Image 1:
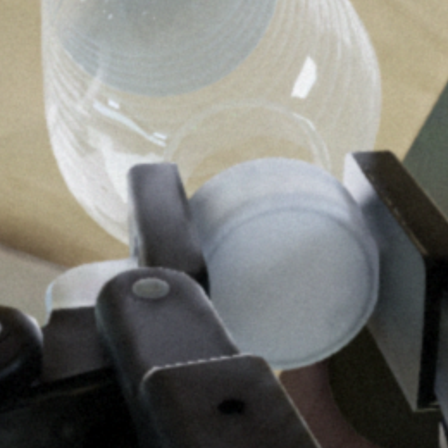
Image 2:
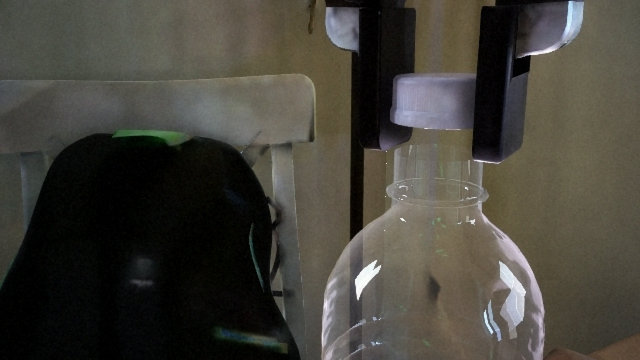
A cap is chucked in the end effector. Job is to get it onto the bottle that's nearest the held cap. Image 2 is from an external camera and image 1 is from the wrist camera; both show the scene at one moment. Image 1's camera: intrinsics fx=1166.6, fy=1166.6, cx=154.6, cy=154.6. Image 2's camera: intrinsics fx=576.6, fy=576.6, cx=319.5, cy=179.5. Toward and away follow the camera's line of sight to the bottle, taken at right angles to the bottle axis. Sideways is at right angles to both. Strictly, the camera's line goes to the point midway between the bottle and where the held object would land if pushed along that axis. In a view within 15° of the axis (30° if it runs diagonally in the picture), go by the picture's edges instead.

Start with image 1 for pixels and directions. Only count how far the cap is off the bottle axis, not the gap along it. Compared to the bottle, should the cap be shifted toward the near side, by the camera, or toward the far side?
Toward the near side, 2.2 mm.
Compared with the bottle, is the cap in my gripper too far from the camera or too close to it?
It's too far from the camera.
